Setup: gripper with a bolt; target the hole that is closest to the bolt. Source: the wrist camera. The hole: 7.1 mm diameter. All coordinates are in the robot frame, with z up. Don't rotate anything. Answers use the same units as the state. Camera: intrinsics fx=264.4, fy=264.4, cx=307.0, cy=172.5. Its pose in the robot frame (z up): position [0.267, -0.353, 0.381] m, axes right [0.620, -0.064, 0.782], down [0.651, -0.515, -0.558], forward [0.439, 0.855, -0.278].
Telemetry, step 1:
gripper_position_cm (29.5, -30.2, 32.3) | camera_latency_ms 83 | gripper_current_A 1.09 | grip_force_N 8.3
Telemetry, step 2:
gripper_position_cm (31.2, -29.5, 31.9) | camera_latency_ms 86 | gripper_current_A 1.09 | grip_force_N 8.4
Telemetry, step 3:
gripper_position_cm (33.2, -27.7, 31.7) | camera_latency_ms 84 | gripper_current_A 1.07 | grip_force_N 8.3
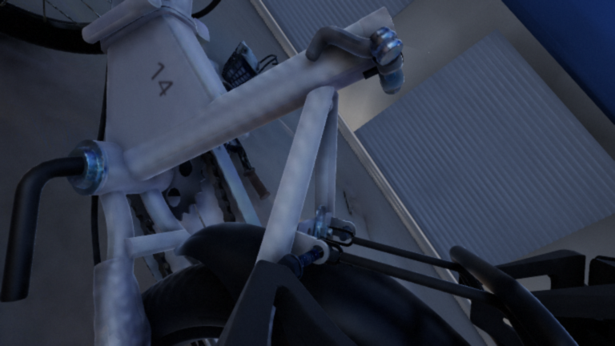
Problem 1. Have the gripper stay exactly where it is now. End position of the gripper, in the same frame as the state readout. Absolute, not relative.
(33.2, -27.7, 31.7)
